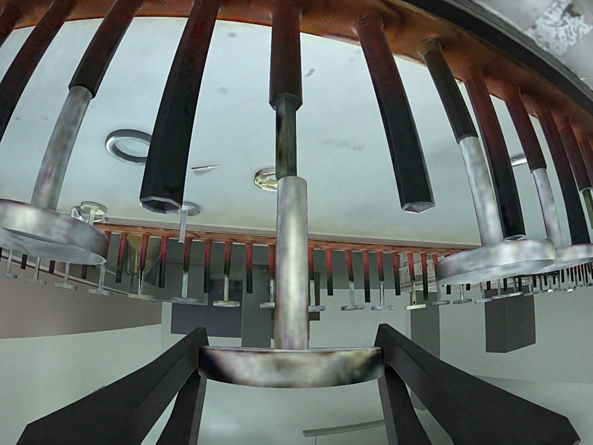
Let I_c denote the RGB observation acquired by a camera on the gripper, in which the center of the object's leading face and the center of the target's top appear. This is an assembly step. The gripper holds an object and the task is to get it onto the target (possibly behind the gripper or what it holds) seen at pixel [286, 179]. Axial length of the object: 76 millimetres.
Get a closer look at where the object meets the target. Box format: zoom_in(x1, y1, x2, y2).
zoom_in(230, 150, 330, 250)
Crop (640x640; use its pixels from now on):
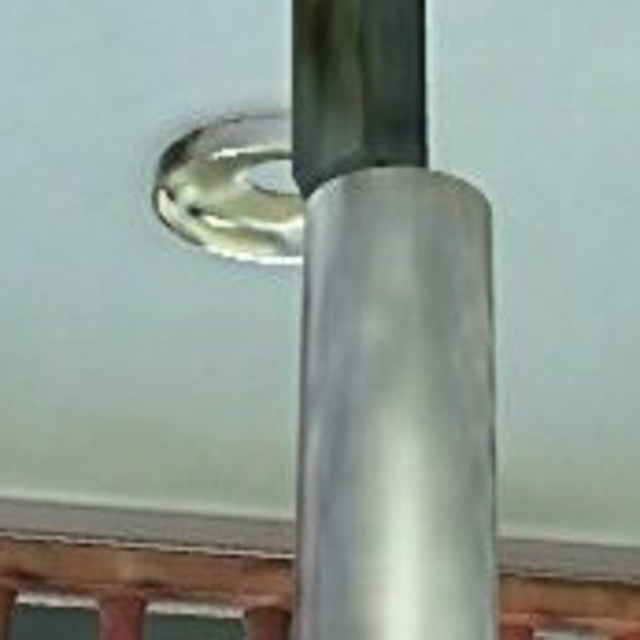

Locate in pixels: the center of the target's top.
[358, 191]

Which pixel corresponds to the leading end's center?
[398, 215]

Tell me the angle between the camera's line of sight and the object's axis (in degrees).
60°

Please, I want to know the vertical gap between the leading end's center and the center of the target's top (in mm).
0.9 mm

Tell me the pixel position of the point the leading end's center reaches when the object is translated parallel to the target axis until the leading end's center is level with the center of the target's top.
[398, 202]

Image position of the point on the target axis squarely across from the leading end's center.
[358, 203]

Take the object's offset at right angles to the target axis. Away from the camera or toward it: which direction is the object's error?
Away from the camera.

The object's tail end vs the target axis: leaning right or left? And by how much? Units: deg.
0°

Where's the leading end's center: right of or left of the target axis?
Right

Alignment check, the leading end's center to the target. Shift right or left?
Left

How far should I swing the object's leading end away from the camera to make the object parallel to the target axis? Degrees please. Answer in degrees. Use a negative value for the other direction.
-5

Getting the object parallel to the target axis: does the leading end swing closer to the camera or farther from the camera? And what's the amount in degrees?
Closer, 5°
